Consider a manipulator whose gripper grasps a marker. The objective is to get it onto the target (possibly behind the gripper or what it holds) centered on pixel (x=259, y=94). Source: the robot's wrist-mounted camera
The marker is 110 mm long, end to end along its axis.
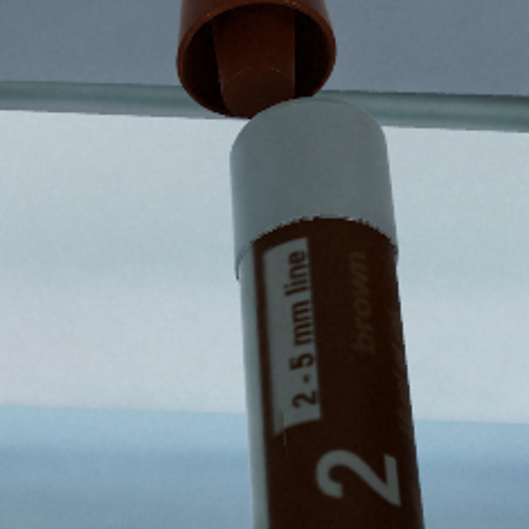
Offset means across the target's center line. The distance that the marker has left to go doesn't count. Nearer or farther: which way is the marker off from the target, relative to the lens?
Farther
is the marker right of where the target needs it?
yes
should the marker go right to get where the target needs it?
no
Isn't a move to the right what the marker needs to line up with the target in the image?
No
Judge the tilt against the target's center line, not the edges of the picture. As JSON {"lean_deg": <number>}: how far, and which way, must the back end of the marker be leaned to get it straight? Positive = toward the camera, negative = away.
{"lean_deg": 4}
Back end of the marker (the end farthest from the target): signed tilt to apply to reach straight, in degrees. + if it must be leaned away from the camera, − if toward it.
-4°
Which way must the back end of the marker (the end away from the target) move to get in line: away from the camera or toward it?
Toward it
